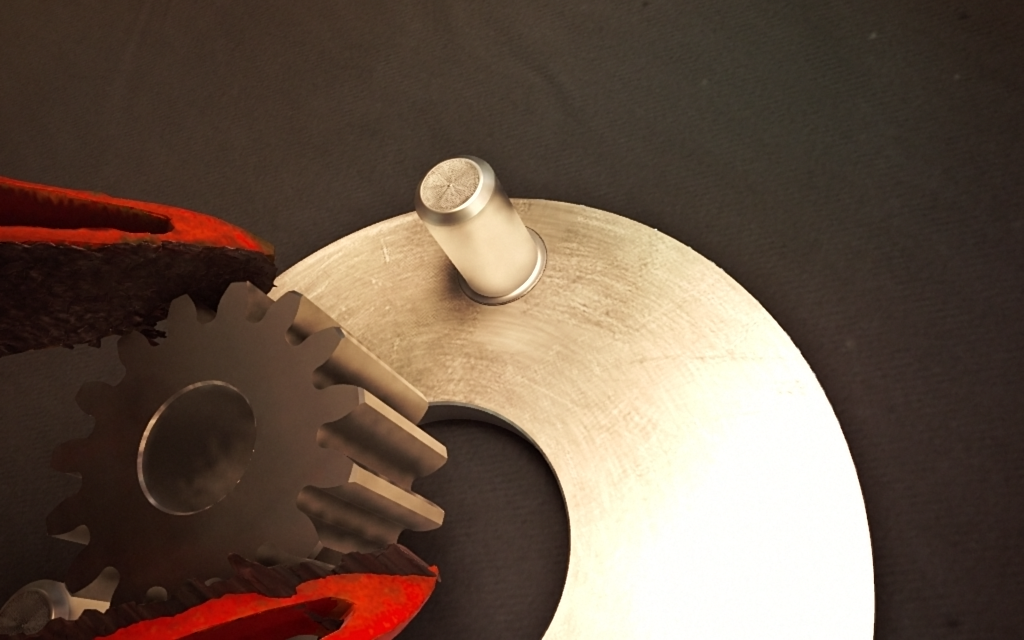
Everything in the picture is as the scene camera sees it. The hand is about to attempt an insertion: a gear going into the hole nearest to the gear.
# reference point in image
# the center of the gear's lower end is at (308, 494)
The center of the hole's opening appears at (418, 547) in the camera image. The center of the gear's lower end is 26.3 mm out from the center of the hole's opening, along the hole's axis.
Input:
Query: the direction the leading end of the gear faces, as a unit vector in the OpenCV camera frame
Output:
[0.31, 0.39, 0.87]
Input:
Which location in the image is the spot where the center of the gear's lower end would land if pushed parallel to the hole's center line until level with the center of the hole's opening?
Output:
(390, 539)
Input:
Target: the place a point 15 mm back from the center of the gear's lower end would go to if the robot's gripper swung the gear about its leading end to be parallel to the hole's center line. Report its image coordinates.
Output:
(247, 460)
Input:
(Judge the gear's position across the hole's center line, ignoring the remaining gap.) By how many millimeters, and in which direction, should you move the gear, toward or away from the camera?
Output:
5.5 mm toward the camera
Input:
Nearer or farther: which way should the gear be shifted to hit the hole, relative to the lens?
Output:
Nearer
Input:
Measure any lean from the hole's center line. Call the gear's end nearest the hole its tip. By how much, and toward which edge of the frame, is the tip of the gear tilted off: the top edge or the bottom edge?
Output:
3° toward the top edge
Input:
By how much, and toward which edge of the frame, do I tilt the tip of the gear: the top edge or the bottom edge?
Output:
3° toward the bottom edge
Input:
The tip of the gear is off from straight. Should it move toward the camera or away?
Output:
toward
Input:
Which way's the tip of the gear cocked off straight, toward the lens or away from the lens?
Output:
Away
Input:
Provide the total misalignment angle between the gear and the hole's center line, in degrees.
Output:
4
